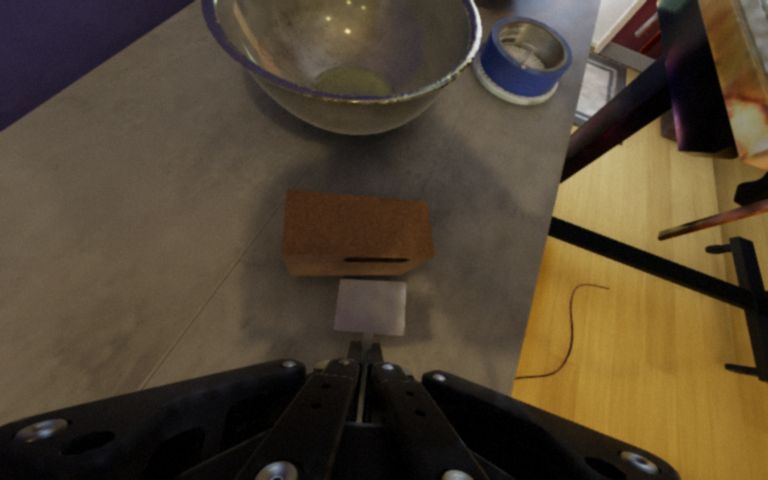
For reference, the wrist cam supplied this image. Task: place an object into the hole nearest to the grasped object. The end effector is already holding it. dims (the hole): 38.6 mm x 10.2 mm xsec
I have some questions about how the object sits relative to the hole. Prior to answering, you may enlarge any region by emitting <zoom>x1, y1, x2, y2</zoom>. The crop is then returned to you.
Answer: <zoom>290, 230, 510, 450</zoom>
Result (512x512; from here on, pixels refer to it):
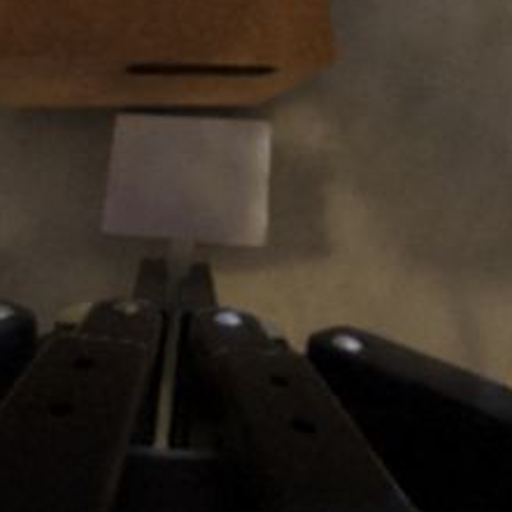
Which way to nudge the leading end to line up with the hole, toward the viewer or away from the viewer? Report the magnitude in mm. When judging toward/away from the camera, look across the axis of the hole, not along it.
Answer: Unclear from this view: somewhere between 3.0 mm toward and 7.0 mm away. I'd look again from closer, or from another side.
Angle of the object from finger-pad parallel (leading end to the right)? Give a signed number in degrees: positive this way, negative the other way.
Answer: -1
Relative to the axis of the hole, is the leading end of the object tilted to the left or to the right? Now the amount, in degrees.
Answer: 8 degrees right
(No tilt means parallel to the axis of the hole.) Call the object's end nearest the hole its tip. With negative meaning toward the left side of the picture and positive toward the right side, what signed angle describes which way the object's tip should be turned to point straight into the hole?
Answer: -8°
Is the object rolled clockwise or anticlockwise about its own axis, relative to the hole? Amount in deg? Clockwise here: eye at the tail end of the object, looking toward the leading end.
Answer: 25 degrees anticlockwise
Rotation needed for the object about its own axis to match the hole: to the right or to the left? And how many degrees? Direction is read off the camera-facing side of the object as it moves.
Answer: 25 degrees right
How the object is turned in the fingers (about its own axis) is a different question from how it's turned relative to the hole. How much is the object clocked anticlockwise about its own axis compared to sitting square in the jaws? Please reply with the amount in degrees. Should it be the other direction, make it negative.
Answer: 14
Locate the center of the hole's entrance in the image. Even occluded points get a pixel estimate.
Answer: (203, 70)
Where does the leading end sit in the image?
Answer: (192, 119)
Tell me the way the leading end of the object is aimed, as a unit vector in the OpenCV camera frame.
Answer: [0.07, -0.95, 0.31]
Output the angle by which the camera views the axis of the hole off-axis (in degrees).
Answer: 76
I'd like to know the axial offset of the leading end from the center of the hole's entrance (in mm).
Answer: 12.0
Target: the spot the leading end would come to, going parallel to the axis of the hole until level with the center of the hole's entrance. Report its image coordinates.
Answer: (190, 70)
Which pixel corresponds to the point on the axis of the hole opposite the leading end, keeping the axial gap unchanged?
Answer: (205, 118)
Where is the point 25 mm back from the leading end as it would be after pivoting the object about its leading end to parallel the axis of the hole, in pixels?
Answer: (197, 231)
